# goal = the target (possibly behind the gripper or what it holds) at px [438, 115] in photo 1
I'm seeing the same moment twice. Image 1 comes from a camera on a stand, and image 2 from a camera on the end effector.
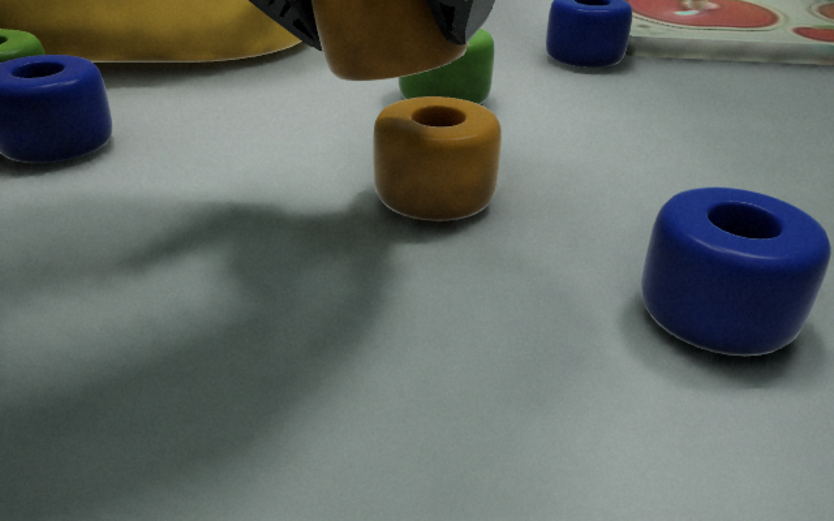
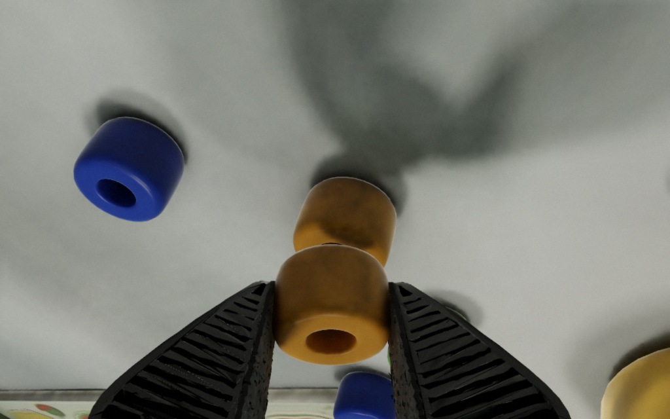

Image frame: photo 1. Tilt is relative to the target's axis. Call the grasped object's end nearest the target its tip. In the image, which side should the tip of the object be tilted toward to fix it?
Left
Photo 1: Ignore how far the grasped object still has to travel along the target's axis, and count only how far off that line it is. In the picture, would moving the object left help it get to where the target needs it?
No
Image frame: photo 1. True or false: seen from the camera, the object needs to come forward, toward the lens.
False
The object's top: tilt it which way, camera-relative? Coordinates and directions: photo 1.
Toward the camera.
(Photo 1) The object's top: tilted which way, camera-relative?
Away from the camera.
